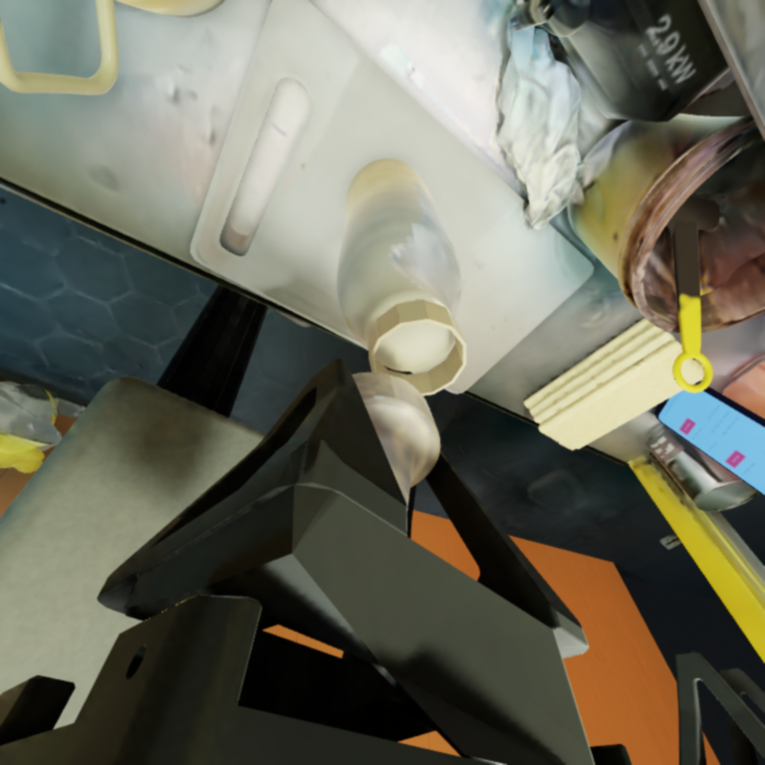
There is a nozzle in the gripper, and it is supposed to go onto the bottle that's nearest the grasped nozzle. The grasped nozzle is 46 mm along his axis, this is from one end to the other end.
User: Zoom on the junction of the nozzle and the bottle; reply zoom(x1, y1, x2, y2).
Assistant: zoom(190, 210, 520, 540)
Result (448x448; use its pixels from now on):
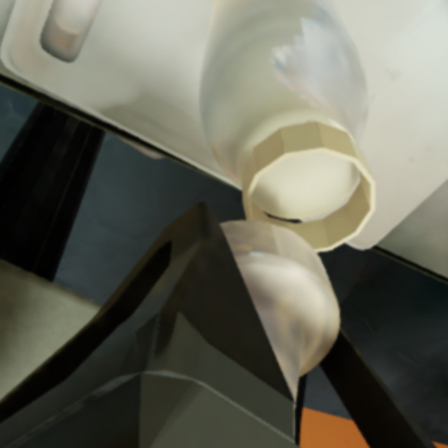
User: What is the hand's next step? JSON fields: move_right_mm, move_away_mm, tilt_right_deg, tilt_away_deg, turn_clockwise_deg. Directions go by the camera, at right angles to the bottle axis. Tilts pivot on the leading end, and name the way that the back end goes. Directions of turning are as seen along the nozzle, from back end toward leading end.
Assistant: {"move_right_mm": 20.6, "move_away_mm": -7.0, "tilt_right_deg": -3, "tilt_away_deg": 9, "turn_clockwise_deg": 0}
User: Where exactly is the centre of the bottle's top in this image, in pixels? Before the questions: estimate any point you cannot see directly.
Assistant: (310, 206)
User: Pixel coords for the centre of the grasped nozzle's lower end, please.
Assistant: (245, 286)
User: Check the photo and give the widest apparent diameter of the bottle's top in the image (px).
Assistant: 132 px
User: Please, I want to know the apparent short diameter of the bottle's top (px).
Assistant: 103 px
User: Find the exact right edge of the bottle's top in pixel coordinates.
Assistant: (376, 197)
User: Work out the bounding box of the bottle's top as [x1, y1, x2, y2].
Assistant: [245, 149, 374, 253]
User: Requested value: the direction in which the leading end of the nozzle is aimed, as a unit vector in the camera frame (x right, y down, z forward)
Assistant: [-0.09, -0.52, 0.85]
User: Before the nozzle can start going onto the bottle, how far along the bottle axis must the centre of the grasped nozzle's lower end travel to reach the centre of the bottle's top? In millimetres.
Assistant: 22.2 mm
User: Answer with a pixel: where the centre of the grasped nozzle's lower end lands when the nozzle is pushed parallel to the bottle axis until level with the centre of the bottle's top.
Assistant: (243, 232)
